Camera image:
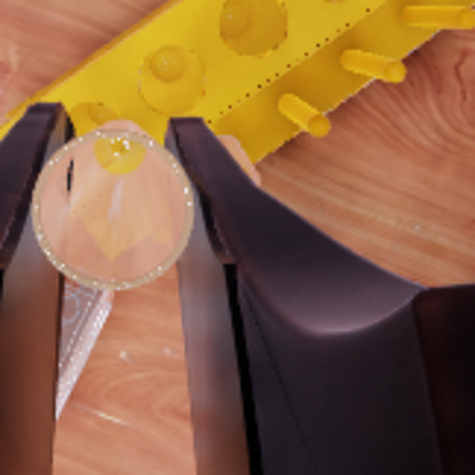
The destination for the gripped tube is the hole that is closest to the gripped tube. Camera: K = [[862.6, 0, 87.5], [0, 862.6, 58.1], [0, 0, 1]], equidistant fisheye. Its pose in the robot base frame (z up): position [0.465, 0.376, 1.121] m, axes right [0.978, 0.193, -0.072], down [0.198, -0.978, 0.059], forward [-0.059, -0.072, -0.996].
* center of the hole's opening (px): [90, 136]
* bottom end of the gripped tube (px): [120, 147]
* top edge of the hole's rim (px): [90, 102]
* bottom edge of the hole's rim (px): [90, 169]
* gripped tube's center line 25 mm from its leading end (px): [119, 150]

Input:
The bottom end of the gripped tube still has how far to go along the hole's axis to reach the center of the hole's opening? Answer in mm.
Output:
Can't tell exactly from nearly end-on: roughly 0 to 27 mm. A side view would settle it.
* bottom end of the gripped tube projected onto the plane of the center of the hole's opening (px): [120, 145]

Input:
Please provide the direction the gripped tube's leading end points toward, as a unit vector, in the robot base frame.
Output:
[-0.01, -0.13, -0.99]

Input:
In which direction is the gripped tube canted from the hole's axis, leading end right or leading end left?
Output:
left

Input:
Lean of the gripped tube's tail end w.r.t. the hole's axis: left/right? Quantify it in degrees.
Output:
2° right

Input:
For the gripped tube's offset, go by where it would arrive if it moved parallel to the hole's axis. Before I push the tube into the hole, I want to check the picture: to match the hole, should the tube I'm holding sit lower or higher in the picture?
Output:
higher

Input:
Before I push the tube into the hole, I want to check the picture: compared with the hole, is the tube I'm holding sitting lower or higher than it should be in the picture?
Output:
lower

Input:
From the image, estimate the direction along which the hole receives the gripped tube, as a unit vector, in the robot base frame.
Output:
[0.00, 0.00, -1.00]

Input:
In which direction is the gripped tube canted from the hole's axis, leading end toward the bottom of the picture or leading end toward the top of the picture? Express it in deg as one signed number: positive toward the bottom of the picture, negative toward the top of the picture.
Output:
7

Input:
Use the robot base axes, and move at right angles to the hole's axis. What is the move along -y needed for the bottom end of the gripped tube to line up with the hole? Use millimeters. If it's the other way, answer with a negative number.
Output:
-0.9
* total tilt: 7°
